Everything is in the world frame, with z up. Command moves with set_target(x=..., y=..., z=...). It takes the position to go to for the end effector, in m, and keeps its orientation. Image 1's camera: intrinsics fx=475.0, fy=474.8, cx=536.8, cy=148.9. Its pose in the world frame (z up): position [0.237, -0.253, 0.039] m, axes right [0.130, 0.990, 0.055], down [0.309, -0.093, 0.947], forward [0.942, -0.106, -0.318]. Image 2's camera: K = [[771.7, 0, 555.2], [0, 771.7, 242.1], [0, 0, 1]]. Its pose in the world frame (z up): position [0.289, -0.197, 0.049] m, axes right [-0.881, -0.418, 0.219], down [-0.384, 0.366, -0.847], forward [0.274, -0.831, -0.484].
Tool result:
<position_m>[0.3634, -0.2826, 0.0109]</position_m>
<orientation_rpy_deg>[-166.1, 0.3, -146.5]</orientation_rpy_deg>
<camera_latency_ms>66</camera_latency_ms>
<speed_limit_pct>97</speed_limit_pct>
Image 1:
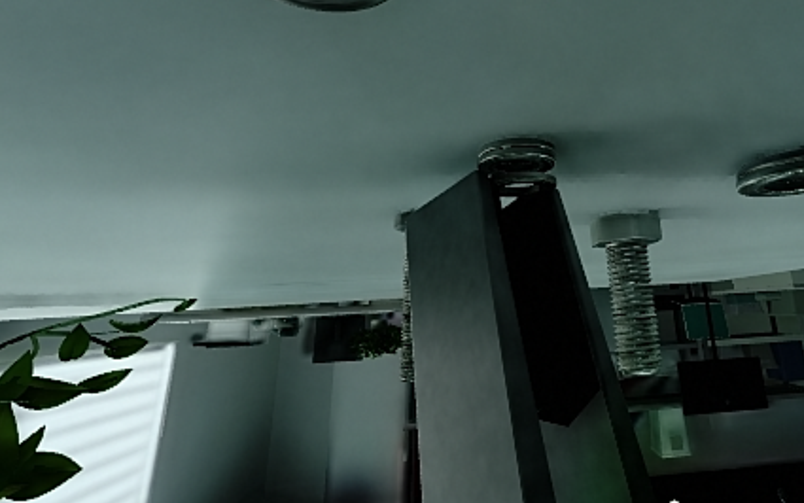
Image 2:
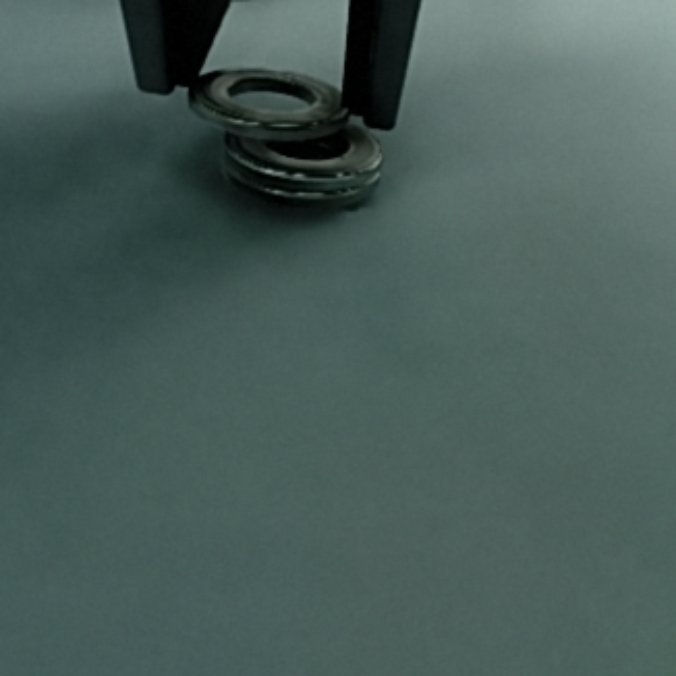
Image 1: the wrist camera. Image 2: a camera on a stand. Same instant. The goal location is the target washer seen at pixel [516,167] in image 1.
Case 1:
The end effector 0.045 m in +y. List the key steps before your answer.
Now at [0.3634, -0.2826, 0.0109]
Move by [0.0000, 0.0450, 0.0000]
x: 0.3634 + 0.0000 = 0.3634
y: -0.2826 + 0.0450 = -0.2376
z: 0.0109 + 0.0000 = 0.0109
Answer: set_target(x=0.3634, y=-0.2376, z=0.0109)
